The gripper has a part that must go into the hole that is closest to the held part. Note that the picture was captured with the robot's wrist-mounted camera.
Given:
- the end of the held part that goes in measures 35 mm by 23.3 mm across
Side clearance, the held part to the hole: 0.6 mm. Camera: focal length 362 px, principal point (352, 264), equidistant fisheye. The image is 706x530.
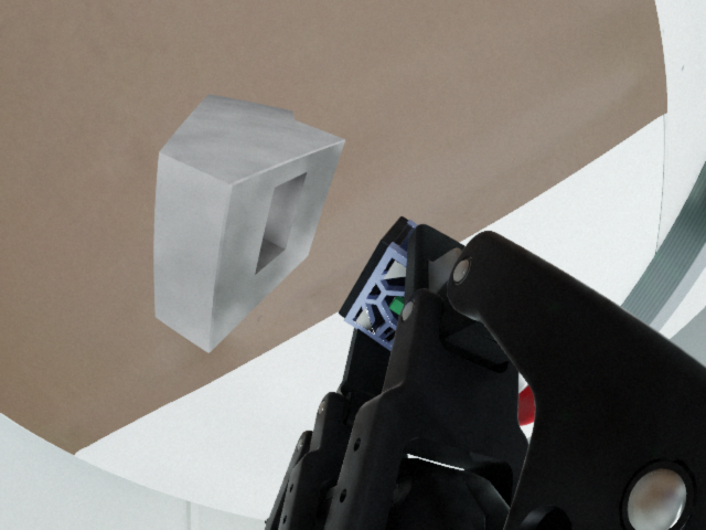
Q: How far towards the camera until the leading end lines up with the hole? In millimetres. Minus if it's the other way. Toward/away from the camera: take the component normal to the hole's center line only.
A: -4.0
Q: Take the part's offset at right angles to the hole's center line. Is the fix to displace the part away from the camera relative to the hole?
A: Yes
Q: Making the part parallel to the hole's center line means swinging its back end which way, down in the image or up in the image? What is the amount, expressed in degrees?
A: up, 7.3°
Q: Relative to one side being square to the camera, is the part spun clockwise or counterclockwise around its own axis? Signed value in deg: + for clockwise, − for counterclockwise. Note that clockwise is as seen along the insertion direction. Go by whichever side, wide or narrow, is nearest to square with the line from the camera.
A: -34.9
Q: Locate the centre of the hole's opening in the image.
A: (280, 222)
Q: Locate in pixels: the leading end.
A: (369, 264)
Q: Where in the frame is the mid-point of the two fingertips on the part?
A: (410, 281)
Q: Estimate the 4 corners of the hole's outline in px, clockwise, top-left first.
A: (274, 187), (307, 171), (285, 249), (254, 275)
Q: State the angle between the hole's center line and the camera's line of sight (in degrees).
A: 69.8°
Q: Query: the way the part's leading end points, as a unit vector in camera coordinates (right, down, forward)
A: [-0.83, -0.55, 0.11]
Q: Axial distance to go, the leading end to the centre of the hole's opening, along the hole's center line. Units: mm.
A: 36.8 mm
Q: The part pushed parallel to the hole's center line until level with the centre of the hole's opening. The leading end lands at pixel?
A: (277, 220)
